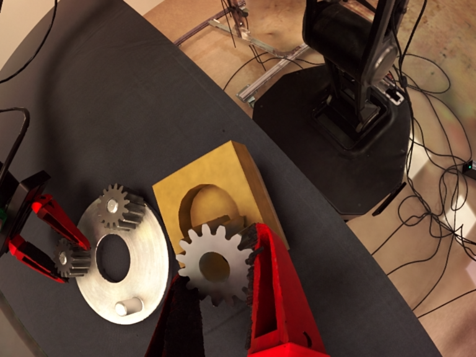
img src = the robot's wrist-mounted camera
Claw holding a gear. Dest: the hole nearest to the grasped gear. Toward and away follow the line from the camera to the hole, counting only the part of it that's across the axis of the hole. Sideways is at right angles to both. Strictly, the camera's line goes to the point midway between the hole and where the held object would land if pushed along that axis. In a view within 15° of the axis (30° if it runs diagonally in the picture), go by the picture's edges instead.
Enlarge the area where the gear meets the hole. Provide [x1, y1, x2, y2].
[130, 110, 360, 340]
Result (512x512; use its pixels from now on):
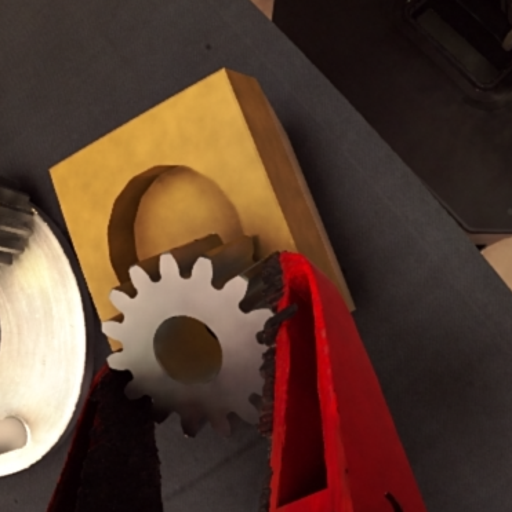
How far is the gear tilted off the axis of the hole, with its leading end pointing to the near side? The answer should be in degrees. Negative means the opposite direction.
-4
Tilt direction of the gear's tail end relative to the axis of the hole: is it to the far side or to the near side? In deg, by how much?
near side, 4°
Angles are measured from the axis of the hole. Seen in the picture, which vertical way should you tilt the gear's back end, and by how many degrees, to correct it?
Up, 3°
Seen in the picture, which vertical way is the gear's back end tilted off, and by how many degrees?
Down, 3°
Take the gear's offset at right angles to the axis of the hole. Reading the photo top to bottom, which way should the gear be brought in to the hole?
Toward the top
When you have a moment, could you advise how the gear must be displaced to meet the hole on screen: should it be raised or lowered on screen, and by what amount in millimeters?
Raised, 22.7 mm
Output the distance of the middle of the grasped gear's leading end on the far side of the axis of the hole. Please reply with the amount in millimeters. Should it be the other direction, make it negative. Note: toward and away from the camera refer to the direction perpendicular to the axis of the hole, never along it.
-11.2
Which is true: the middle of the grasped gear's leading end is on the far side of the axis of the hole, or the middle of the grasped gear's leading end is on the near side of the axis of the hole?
near side
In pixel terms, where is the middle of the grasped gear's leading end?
(230, 316)
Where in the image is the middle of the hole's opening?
(171, 246)
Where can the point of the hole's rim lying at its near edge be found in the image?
(238, 214)
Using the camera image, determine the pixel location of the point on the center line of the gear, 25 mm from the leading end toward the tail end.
(187, 351)
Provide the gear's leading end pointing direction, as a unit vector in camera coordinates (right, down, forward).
[0.34, -0.01, 0.94]
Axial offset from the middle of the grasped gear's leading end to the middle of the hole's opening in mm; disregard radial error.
5.0 mm
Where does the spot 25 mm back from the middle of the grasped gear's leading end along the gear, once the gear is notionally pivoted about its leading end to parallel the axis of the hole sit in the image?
(178, 347)
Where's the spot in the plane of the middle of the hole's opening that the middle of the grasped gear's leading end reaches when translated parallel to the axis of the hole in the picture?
(239, 311)
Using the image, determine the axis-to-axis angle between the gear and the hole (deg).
5°
